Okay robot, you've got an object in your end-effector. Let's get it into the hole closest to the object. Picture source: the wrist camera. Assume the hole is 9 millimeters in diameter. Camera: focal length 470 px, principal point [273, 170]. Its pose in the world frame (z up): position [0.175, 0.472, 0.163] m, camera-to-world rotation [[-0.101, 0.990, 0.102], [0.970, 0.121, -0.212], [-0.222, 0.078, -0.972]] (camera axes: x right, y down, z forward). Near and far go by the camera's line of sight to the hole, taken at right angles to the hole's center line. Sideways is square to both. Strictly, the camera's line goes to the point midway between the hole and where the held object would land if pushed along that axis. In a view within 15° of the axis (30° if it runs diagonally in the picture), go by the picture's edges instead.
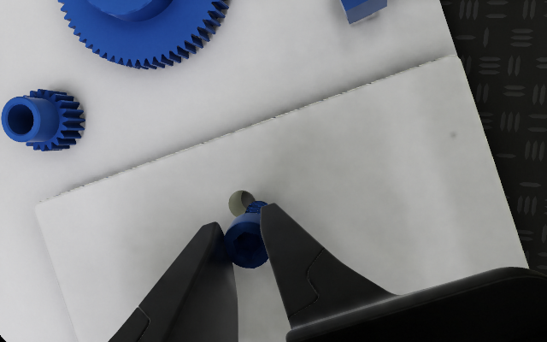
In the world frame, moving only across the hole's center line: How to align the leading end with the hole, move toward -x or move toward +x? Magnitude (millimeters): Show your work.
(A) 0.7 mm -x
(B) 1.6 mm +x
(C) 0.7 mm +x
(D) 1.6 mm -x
Move toward the bottom of the picture ≈ -5.1 mm, along [0.80, 0.60, 0.00]
Move further from the camera ≈ 4.2 mm, along [0.60, -0.80, 0.00]
x: -5.1 × 0.8 + 4.2 × 0.6 = -1.6 mm
Answer: D

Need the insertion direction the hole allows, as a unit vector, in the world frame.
[0.00, 0.00, -1.00]

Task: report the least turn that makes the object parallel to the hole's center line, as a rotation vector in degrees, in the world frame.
[9, -7, 0]

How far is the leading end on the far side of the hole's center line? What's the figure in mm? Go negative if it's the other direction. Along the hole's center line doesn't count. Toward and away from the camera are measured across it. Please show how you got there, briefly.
Leading end at [259, 212], hole at [242, 204]
Gap along the axis ≈ 2.1 mm
Pushed straight in, it lands at [260, 211]
Its miss has a component of 12.7 px nearer to the camera
Scale that way ≈ 2.99 px/mm
Offset = 12.7 / 2.99 = 4.2 mm
Answer: -4.2

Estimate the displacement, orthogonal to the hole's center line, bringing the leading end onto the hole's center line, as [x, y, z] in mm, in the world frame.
[-1.5, -6.4, 0.0]

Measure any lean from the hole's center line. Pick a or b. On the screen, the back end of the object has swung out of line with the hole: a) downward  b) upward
a

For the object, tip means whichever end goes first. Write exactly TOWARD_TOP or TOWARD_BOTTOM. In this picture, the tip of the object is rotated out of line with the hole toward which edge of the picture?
TOWARD_TOP

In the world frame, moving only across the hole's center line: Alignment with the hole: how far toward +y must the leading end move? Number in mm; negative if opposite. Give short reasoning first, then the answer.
Move toward the bottom of the picture ≈ -5.1 mm, along [0.80, 0.60, 0.00]
Move further from the camera ≈ 4.2 mm, along [0.60, -0.80, 0.00]
y: -5.1 × 0.6 + 4.2 × -0.8 = -6.4 mm
Answer: -6.4

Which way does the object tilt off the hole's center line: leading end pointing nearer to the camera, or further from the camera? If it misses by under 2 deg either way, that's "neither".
Further
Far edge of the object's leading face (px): [248, 219]
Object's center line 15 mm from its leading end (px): [253, 228]
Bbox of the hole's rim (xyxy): [228, 190, 255, 218]
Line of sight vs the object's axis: 18 deg
